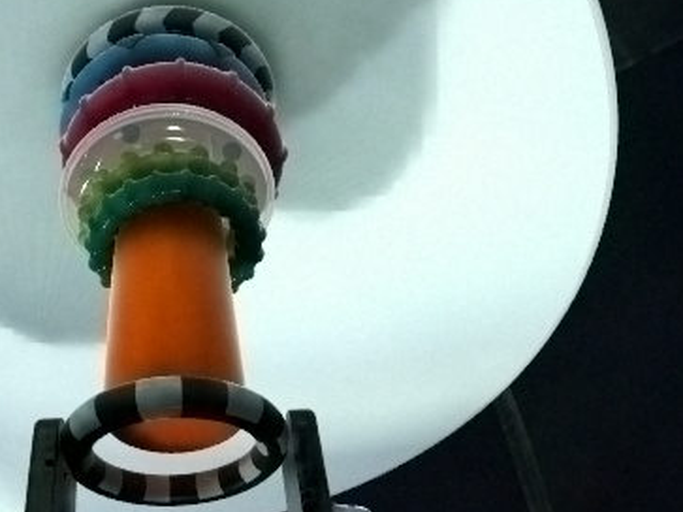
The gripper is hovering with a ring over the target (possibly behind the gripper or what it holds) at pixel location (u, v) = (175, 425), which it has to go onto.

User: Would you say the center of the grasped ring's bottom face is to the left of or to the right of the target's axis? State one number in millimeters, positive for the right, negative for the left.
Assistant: -0.7
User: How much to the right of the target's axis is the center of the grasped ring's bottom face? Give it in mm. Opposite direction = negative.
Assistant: -0.7
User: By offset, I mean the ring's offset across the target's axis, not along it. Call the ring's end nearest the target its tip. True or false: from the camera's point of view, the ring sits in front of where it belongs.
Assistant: True
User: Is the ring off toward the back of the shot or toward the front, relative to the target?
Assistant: Toward the front
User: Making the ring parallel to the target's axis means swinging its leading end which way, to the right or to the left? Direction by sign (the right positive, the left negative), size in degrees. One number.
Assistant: 0
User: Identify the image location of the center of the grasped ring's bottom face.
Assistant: [173, 434]
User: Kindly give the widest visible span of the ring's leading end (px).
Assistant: 217
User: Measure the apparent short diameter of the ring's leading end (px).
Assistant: 108
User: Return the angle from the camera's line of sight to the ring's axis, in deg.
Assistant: 61
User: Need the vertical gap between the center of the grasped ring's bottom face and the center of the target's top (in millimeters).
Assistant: 4.6
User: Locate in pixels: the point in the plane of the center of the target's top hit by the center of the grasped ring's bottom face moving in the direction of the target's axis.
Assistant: [173, 419]
